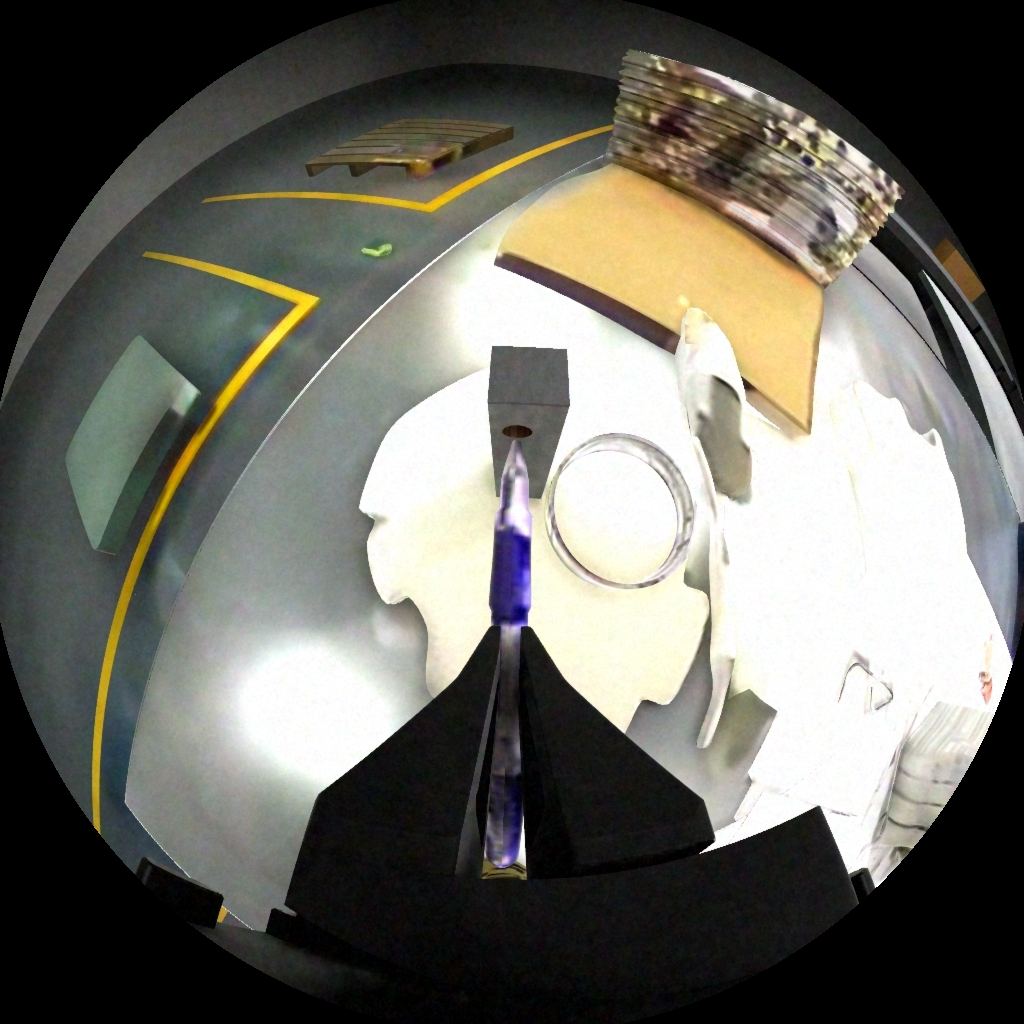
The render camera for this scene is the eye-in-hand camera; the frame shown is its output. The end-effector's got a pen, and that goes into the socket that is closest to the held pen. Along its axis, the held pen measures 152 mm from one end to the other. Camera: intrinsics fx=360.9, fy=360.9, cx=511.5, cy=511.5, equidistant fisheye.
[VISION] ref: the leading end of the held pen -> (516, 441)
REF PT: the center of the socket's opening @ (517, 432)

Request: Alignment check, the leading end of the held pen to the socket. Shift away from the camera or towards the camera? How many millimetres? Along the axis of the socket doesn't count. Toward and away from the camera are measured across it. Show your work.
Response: Leading end at (516, 441), socket at (517, 432)
Gap along the axis ≈ 2.0 mm
Pushed straight in, it lands at (516, 436)
Its miss has a component of 4.2 px away from the camera
Scale that way ≈ 1.33 px/mm
Offset = 4.2 / 1.33 = 3.2 mm
Answer: 3.2 mm towards
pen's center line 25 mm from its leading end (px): (514, 512)
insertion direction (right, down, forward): [0.03, -0.97, 0.25]
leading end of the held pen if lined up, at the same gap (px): (517, 437)
